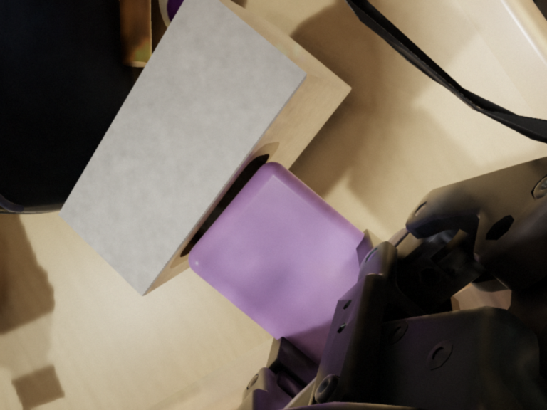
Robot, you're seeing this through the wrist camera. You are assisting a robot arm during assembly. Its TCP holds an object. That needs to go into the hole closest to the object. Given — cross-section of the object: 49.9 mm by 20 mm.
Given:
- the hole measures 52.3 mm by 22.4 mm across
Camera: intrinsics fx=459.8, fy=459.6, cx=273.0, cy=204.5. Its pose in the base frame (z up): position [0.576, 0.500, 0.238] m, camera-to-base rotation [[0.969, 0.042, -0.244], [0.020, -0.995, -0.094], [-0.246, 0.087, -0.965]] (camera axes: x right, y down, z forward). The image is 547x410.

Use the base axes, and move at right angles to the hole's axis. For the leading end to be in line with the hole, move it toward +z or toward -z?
-z
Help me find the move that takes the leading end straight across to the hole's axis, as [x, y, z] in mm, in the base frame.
[-1.8, -2.2, -8.6]
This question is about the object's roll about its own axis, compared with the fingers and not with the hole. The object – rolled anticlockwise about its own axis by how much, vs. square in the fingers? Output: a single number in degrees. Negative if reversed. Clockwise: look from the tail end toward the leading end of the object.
-13
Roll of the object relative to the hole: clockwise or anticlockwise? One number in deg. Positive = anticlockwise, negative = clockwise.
-22
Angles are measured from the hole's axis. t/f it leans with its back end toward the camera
false
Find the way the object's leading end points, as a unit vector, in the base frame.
[-0.76, 0.63, 0.17]
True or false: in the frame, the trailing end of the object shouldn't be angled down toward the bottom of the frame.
False
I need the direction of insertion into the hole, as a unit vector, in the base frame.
[-0.78, 0.63, 0.00]
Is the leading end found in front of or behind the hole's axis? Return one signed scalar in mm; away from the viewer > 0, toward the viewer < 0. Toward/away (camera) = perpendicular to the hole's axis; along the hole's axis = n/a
-9
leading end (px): (226, 207)
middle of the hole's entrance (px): (224, 206)
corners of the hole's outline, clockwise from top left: (252, 157), (273, 152), (202, 245), (174, 261)
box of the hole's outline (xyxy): [174, 152, 273, 261]
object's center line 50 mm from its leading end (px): (330, 293)
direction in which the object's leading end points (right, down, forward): [-0.77, -0.64, -0.04]
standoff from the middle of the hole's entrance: 3 mm
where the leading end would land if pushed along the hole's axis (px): (221, 202)
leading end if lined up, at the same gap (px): (229, 211)
